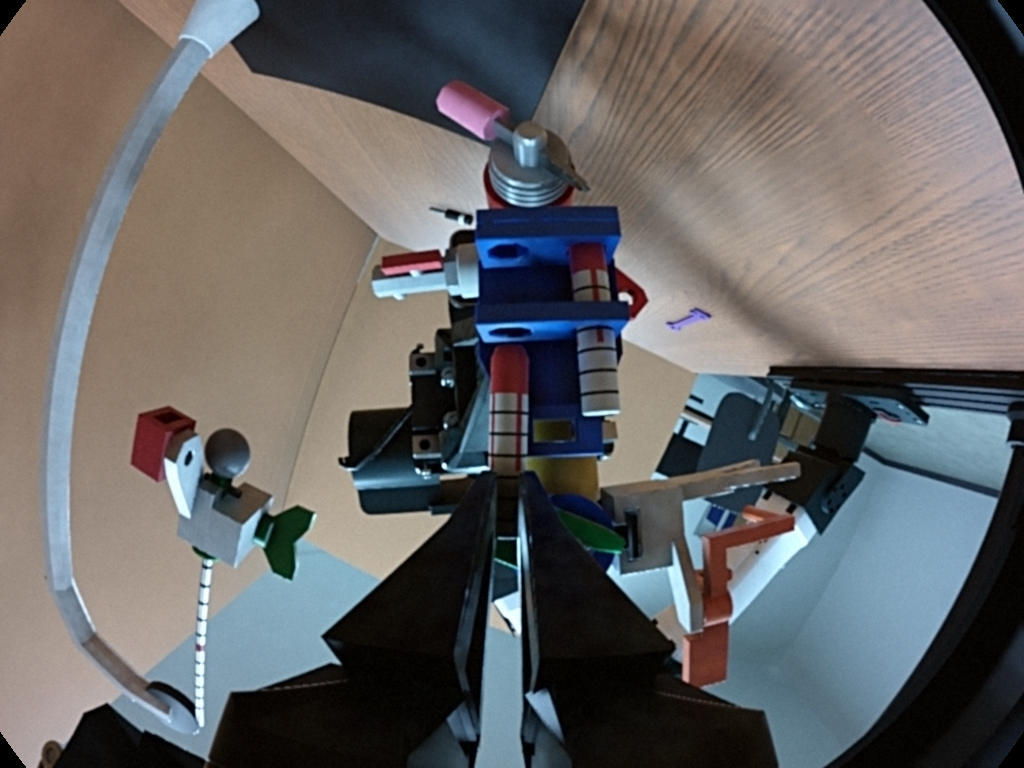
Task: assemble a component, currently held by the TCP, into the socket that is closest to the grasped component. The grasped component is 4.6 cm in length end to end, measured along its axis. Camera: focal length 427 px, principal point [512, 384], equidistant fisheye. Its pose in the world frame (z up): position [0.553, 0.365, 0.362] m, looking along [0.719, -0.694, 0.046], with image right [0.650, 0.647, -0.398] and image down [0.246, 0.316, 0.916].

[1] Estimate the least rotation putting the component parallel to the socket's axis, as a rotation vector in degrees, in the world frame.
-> [-2, 3, -1]

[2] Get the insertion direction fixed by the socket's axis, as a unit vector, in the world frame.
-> [-0.18, -0.42, -0.89]

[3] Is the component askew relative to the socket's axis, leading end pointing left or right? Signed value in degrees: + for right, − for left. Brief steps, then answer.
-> Leading end at [510, 346]
30 mm back along its center line: [507, 470]
If it were straight, that would be at [515, 469]
The difference has a component of 7.7 px left
At about 4.18 px/mm, that's 7.7 / 4.18 = 1.8 mm
Its tail end leans asin(1.8 / 30) = 3° that way, so its leading end points right
Final answer: 3

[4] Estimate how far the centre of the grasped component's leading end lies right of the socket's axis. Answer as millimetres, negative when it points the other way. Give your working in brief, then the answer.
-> Leading end at [510, 346], socket at [510, 332]
Gap along the axis ≈ 2.9 mm
Pushed straight in, it lands at [509, 335]
Its miss has a component of 1.1 px left
Scale that way ≈ 4.11 px/mm
Offset = 1.1 / 4.11 = 0.3 mm
Final answer: -0.3

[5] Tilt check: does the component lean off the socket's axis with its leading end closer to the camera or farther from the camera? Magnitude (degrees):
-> Farther, 1°

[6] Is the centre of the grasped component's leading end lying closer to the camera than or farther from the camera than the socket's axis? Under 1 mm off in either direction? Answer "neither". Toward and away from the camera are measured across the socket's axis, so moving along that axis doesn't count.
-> Farther

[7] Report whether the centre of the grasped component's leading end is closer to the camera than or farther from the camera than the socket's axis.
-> Farther

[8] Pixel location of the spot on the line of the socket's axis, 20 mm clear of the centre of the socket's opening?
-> [514, 415]

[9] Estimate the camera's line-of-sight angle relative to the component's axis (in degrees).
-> 77°

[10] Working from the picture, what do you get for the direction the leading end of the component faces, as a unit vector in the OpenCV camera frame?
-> [0.02, -0.99, 0.13]

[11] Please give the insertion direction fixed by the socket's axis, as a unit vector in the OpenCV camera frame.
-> [-0.04, -0.99, 0.12]

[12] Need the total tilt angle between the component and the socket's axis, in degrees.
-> 4°
